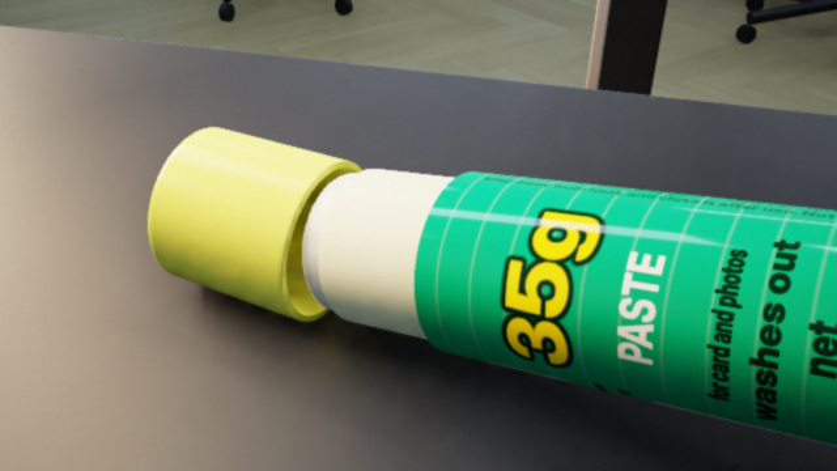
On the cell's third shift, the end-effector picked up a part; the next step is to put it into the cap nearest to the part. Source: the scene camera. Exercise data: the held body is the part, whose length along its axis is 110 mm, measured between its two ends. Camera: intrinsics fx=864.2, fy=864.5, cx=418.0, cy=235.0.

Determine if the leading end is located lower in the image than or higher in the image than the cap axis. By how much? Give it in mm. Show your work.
Leading end at (345, 241), cap at (329, 242)
Gap along the axis ≈ 3.7 mm
Pushed straight in, it lands at (328, 236)
Its miss has a component of 5.0 px toward the top of the picture
Scale that way ≈ 5.56 px/mm
Offset = 5.0 / 5.56 = 0.9 mm
Final answer: 0.9 mm higher

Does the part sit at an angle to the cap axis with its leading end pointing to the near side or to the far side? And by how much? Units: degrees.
11° to the far side

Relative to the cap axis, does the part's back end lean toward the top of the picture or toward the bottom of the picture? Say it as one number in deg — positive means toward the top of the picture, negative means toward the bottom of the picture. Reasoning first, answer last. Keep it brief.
Leading end at (345, 241)
50 mm back along its center line: (613, 288)
If it were straight, that would be at (620, 326)
The difference has a component of 32.6 px toward the top of the picture
At about 6.6 px/mm, that's 32.6 / 6.6 = 4.9 mm
Its back end leans asin(4.9 / 50) = 6° that way, so its leading end points toward the bottom of the picture
Final answer: 6

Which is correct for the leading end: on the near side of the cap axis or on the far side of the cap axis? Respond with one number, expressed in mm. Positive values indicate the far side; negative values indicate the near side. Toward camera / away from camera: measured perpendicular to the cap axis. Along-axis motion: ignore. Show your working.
Leading end at (345, 241), cap at (329, 242)
Gap along the axis ≈ 3.7 mm
Pushed straight in, it lands at (328, 236)
Its miss has a component of 3.2 px to the near side
Scale that way ≈ 2.56 px/mm
Offset = 3.2 / 2.56 = 1.2 mm
Final answer: -1.2
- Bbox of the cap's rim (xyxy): [287, 168, 367, 315]
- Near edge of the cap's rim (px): (293, 231)
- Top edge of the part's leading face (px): (361, 174)
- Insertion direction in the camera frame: [-0.89, -0.26, 0.37]
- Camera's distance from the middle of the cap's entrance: 15.7 cm
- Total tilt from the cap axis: 13°
